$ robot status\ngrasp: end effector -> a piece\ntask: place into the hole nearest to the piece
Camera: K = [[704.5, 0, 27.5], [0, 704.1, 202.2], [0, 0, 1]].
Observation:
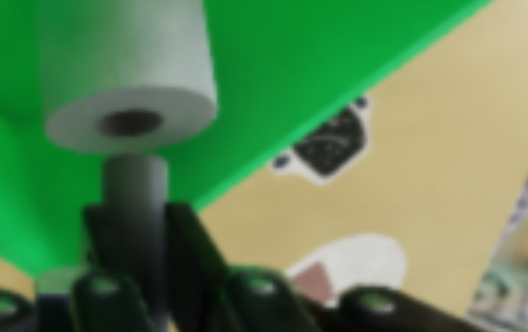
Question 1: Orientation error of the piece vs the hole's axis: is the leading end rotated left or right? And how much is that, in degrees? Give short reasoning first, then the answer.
Leading end at x=133, y=158
20 mm back along its center line: x=134, y=240
If it were straight, that would be at x=141, y=238
The difference has a component of 7.4 px left
At about 4.27 px/mm, that's 7.4 / 4.27 = 1.7 mm
Its back end leans asin(1.7 / 20) = 5° that way, so its leading end points right
So: 5 degrees right
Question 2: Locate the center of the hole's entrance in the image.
x=129, y=124
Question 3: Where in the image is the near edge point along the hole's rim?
x=127, y=110
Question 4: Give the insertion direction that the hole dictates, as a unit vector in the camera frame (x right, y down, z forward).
[-0.05, -0.96, 0.29]
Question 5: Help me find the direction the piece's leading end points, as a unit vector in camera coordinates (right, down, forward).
[0.01, -0.98, 0.18]
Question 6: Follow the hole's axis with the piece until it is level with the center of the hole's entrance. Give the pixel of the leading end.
x=129, y=127
